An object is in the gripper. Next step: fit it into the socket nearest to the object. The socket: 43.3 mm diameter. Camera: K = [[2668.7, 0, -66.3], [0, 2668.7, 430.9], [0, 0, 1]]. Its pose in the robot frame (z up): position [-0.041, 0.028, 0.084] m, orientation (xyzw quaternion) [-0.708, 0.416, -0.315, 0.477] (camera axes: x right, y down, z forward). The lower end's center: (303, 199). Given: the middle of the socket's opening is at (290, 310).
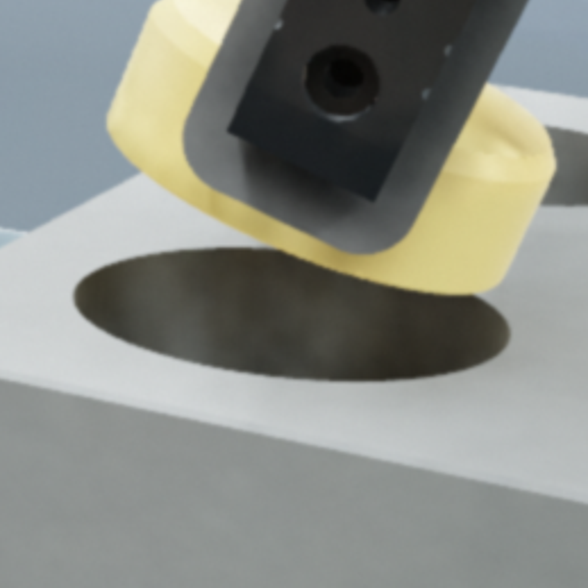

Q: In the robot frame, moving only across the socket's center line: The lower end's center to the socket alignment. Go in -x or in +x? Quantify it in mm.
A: -x, 0.4 mm

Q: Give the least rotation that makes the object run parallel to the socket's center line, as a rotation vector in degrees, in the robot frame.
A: [-15, -4, 0]

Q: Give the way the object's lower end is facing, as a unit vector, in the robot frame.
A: [-0.07, 0.26, -0.96]

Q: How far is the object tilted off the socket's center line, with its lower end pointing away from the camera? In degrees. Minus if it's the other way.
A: 1

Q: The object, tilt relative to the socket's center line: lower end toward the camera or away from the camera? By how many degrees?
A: Away, 1°

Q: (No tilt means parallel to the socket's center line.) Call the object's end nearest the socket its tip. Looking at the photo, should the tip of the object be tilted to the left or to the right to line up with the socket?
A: To the right.

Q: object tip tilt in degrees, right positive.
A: -15

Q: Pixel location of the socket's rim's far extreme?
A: (296, 250)

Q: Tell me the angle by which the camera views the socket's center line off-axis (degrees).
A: 73°

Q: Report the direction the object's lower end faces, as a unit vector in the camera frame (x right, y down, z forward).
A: [-0.31, 0.87, 0.38]

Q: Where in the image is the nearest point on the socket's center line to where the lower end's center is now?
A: (301, 200)

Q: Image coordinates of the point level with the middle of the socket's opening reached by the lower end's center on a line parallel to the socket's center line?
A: (292, 309)
